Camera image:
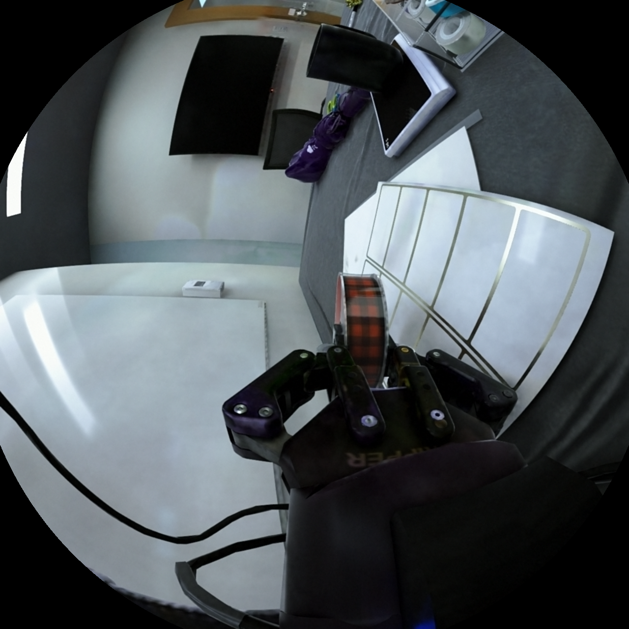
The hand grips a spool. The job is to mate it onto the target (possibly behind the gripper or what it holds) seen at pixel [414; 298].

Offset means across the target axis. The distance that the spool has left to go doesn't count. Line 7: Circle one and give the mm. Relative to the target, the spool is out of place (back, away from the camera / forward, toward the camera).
Forward, toward the camera, 11.6 mm
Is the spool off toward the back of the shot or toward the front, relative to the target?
Toward the front
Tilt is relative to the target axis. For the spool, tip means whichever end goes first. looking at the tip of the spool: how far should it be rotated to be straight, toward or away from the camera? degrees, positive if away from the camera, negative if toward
+15°
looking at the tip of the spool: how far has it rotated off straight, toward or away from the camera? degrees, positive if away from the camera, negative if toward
-15°
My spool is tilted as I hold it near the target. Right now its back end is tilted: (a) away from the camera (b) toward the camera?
a
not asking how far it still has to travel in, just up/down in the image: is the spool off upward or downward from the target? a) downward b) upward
a
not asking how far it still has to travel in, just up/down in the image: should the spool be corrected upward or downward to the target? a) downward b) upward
b
